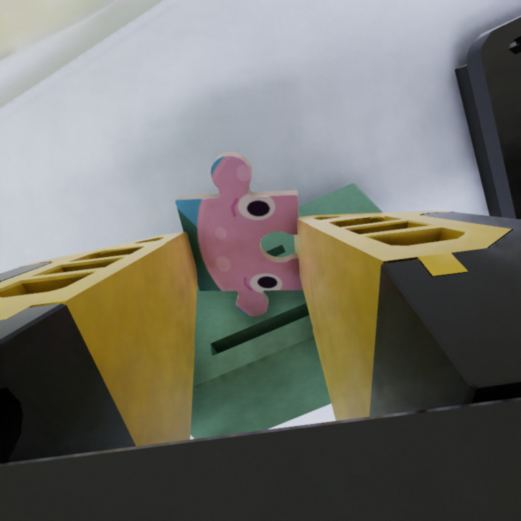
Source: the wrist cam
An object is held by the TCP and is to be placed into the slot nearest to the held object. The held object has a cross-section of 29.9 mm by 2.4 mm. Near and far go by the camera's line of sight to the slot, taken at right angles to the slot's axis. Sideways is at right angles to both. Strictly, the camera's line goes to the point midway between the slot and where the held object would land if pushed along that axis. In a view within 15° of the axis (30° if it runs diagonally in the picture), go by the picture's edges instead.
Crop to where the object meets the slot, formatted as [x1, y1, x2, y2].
[80, 110, 400, 430]
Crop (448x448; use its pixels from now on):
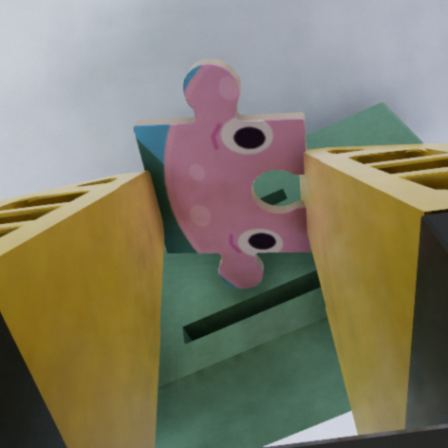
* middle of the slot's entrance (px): [252, 306]
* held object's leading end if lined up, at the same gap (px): [248, 299]
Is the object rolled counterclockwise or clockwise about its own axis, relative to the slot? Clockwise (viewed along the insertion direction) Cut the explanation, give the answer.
clockwise
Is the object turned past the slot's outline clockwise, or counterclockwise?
clockwise
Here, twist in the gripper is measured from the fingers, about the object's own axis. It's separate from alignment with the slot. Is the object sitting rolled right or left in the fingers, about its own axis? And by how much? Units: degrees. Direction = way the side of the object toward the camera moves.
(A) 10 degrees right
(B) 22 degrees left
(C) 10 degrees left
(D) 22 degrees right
C
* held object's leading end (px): [243, 285]
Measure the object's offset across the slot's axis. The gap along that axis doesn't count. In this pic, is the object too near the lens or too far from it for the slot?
Too far
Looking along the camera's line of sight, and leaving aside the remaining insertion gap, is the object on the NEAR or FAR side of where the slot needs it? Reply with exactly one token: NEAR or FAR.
FAR
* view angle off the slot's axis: 45 degrees
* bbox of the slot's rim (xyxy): [182, 268, 326, 344]
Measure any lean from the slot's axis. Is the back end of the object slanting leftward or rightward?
It slants rightward.
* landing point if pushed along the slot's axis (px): [247, 292]
